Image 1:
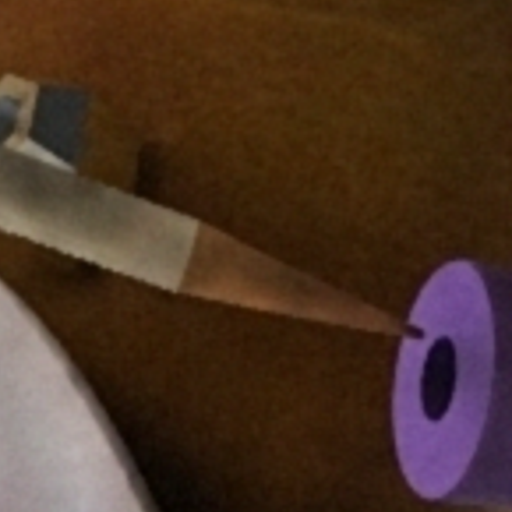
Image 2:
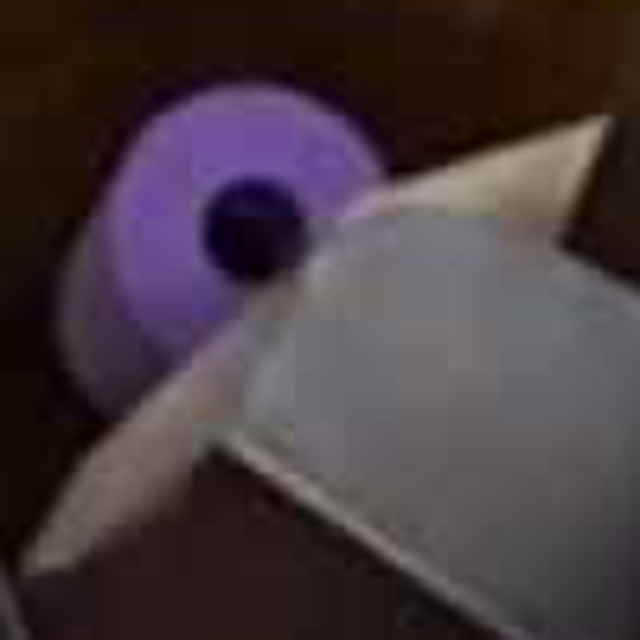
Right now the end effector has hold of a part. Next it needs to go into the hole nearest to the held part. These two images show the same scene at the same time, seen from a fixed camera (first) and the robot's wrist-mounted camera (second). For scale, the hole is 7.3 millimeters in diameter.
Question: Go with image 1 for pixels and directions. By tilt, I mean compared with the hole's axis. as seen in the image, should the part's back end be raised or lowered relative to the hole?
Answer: it should be lowered.

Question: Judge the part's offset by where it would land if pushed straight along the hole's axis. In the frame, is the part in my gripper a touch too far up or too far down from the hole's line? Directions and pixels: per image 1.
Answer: up

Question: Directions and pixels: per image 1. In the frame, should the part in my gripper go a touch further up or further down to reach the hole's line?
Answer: down
